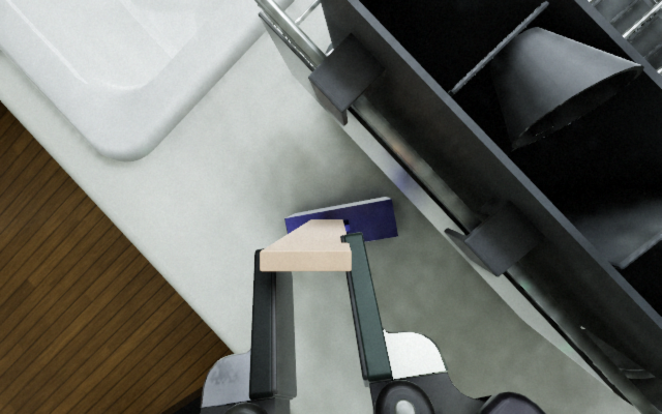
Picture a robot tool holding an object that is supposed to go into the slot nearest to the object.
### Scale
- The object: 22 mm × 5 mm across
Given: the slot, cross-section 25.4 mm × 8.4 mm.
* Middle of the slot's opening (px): (331, 228)
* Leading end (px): (326, 223)
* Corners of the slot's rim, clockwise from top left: (313, 225), (348, 219), (350, 230), (315, 236)
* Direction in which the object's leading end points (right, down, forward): [0.02, -0.01, 1.00]
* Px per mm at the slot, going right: 1.4
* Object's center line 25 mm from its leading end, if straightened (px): (322, 228)
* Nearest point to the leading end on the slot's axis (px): (330, 229)
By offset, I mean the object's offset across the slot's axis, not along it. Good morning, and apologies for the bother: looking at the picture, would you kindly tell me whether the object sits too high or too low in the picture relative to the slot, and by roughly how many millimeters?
Too high, by 4.8 mm
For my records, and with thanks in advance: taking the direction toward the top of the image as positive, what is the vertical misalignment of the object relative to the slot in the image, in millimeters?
+4.8 mm
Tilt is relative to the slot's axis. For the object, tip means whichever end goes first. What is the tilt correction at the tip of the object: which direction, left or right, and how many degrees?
Right, 3°
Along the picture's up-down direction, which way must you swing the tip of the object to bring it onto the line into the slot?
Upward
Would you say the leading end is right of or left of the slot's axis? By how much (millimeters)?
2.8 mm left
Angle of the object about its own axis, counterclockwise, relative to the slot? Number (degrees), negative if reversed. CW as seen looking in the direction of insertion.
-10
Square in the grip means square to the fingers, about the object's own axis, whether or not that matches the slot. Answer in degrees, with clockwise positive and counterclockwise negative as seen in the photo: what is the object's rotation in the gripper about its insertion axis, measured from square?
+9°
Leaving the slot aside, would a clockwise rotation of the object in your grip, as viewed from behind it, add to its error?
Yes
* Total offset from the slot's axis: 5.5 mm
